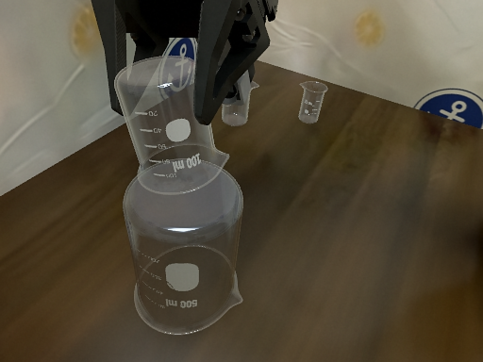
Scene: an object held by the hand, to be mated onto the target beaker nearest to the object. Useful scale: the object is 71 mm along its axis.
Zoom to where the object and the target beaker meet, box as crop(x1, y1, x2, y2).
crop(30, 40, 320, 330)
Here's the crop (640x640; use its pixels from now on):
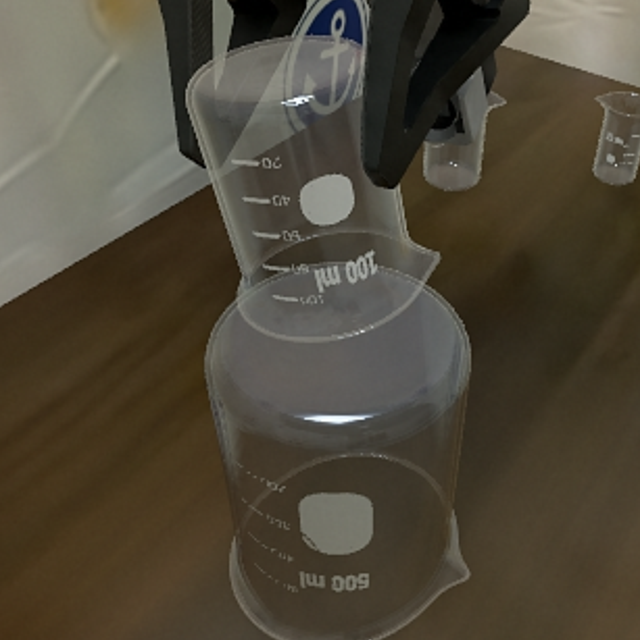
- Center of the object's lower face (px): [340, 280]
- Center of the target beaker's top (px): [340, 331]
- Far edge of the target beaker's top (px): [338, 260]
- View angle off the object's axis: 55°
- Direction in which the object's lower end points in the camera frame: [0.09, 0.78, 0.62]
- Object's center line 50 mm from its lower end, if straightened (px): [336, 139]
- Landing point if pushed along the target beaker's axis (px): [341, 322]
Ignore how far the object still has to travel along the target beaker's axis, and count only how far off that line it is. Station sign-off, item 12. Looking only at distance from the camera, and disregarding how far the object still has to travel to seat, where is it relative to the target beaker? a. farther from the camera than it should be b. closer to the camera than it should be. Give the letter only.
a
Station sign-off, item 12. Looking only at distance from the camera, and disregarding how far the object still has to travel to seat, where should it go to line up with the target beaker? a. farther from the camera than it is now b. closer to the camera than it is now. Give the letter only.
b
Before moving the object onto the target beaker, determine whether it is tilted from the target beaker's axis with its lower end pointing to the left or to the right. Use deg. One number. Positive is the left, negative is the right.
-9
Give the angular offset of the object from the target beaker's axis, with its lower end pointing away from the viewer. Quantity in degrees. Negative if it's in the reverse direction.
-4
